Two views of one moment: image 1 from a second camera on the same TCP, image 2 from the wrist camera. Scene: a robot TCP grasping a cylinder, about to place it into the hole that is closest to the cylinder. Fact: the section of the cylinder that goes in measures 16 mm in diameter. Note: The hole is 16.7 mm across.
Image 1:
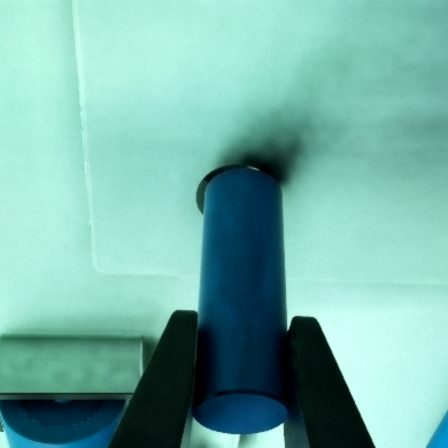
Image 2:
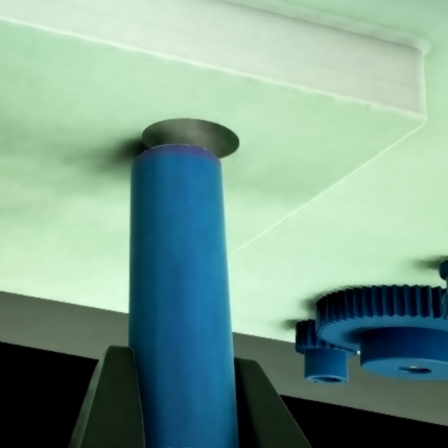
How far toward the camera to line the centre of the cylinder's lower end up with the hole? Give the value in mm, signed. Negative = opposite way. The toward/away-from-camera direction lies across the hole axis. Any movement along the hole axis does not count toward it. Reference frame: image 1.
-3
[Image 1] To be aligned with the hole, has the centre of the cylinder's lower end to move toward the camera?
No
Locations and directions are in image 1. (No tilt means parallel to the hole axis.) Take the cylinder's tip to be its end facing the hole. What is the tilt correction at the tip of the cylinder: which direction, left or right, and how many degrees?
Left, 5°
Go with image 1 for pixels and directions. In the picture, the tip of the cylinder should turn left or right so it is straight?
left
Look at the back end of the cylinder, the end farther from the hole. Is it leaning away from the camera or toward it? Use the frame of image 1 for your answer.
Away
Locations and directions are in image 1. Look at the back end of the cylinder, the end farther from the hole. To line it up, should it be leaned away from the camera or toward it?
Toward it
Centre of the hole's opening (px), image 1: (236, 197)
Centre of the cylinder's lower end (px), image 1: (243, 194)
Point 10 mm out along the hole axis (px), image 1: (238, 227)
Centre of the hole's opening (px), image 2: (189, 141)
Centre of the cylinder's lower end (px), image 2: (175, 166)
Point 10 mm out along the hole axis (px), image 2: (185, 194)
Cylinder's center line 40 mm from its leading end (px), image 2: (181, 396)
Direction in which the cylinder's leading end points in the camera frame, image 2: [0.04, -0.85, 0.53]
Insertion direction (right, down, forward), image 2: [0.12, -0.90, 0.42]
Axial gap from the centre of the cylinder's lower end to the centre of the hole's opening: 4 mm
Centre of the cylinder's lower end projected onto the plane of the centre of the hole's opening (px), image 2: (177, 148)
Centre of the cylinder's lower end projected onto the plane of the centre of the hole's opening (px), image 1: (242, 184)
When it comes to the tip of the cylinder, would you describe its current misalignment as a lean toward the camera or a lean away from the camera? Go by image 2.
Away
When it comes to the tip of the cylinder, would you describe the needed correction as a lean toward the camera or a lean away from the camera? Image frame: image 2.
Toward
